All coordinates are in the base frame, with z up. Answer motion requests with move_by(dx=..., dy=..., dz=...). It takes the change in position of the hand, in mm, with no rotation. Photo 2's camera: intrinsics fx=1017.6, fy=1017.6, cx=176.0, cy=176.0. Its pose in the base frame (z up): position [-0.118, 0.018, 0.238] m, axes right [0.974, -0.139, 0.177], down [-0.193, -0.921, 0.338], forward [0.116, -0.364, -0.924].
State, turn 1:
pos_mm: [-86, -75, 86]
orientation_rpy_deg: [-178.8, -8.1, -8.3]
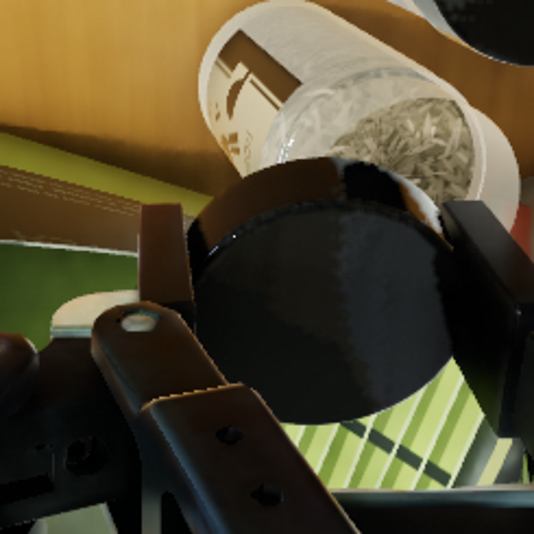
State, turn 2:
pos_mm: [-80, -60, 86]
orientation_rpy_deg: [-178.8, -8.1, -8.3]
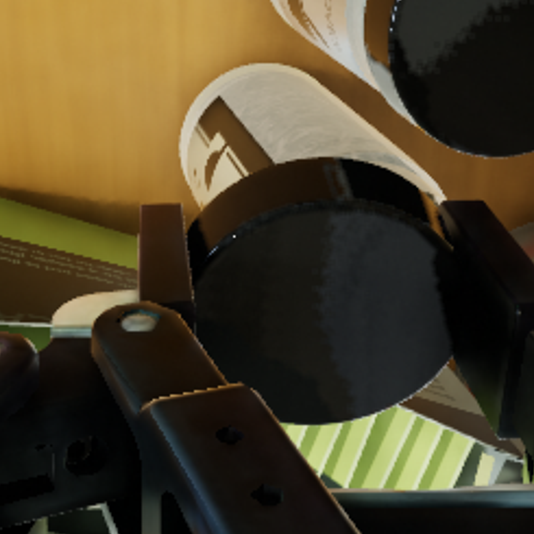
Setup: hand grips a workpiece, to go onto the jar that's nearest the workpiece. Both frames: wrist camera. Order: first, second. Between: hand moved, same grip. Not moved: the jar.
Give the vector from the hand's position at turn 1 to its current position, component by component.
[6, 15, 0]
